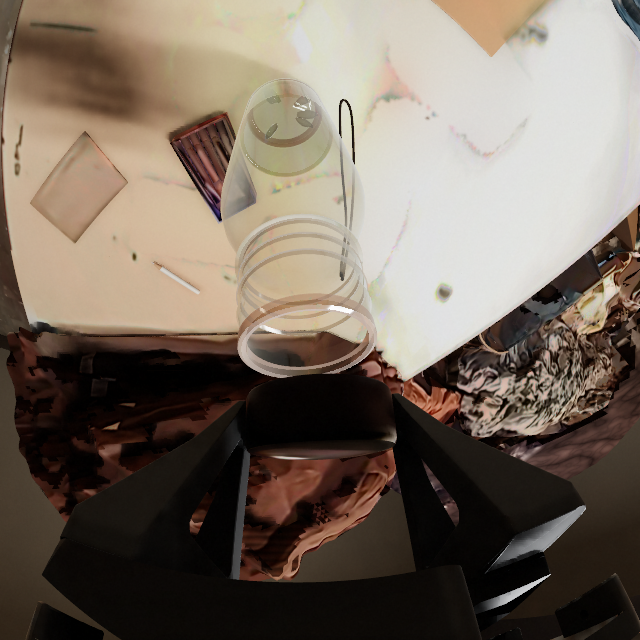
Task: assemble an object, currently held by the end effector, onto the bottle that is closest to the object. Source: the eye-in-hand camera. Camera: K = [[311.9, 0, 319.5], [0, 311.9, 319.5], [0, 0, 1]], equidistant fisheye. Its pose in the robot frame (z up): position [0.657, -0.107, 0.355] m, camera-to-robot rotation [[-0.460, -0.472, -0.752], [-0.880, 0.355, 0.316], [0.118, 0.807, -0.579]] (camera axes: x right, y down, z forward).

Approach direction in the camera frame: [-0.12, -0.81, 0.58]
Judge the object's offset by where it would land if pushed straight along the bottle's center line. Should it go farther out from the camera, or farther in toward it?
Farther in toward the camera, 21.2 mm.
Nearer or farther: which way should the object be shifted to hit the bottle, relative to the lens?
Nearer
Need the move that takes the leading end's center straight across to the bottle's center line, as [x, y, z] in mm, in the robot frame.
[19.8, -7.7, 0.0]
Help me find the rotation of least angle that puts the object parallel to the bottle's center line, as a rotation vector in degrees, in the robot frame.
[6, 2, 0]
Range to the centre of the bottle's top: 10.3 cm
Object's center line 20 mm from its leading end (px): (321, 452)
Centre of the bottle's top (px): (308, 350)
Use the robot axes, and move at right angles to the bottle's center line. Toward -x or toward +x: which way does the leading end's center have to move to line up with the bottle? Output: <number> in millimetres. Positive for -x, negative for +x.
-19.8
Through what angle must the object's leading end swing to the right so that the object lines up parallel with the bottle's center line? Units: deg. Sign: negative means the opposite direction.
-4.2
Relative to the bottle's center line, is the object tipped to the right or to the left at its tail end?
Left
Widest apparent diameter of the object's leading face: 144 px
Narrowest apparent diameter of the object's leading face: 43 px
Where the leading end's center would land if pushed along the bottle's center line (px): (316, 376)
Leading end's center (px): (319, 399)
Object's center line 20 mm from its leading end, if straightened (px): (325, 451)
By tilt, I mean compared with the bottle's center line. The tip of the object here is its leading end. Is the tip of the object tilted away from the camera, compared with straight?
No
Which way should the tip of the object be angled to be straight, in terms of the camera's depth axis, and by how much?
Away from the camera, 4.1°
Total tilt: 5.9 degrees
